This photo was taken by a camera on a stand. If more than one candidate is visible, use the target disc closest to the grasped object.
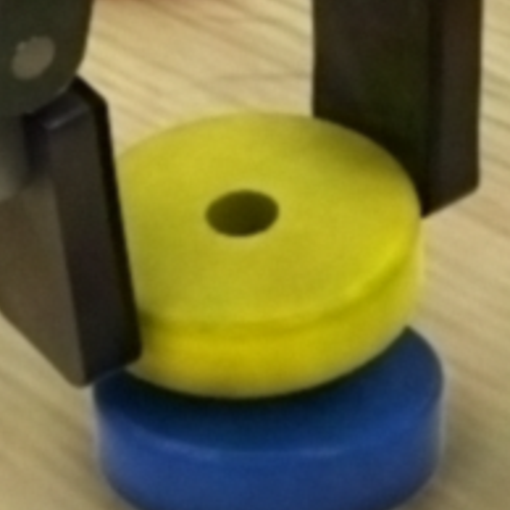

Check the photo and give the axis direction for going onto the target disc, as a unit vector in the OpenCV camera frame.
[0.04, 0.89, 0.46]
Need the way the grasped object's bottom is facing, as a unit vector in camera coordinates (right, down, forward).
[0.09, 0.76, 0.64]
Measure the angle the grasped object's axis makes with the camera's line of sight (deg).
50.3°
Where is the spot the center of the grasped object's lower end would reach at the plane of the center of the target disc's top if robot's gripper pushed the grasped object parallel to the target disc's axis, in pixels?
[252, 343]
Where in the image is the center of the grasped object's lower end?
[250, 287]
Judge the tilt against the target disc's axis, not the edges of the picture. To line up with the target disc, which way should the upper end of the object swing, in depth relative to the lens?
Away from the lens
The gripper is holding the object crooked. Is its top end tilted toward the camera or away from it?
toward
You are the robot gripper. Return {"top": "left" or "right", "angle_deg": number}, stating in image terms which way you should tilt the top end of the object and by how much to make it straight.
{"top": "right", "angle_deg": 2.8}
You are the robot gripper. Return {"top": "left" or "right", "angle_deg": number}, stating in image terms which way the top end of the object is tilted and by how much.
{"top": "left", "angle_deg": 2.8}
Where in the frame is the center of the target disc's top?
[267, 368]
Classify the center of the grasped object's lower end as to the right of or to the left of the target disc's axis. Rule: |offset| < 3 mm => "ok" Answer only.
ok
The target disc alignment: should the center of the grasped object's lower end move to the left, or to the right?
right
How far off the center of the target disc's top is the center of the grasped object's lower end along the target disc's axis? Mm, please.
7 mm
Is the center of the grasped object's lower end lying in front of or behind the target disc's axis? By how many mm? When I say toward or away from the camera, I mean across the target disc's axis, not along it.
behind, 6 mm
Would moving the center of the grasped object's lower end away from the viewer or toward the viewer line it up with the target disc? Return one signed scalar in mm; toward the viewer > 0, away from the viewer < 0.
6
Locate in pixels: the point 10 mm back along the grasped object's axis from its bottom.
[244, 214]
